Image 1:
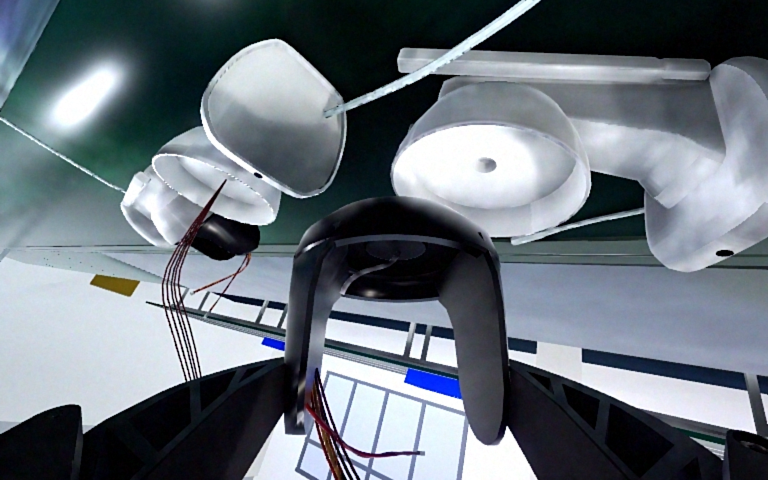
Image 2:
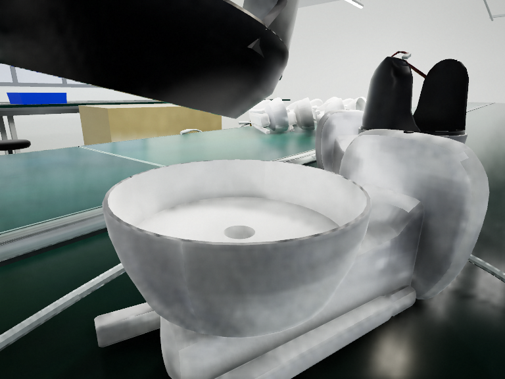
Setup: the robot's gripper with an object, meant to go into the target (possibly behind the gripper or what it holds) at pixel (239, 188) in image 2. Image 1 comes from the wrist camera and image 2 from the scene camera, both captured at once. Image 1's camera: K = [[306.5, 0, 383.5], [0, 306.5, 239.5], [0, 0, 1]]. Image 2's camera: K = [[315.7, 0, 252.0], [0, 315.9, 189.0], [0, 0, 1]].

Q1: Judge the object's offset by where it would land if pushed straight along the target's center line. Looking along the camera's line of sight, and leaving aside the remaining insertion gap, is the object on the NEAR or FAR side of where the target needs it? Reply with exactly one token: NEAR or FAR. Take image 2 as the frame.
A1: NEAR
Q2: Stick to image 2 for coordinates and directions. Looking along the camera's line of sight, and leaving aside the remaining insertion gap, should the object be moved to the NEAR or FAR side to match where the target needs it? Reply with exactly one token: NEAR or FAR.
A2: FAR
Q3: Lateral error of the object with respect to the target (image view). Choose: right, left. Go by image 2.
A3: Left
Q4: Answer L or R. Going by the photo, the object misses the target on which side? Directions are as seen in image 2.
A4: L
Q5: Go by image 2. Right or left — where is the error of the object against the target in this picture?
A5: Left
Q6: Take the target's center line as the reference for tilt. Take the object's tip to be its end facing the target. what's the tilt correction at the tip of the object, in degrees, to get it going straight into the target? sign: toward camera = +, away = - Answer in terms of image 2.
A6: -2.5°
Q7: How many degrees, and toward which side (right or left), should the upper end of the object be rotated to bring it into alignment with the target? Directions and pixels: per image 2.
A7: 13.5° to the left
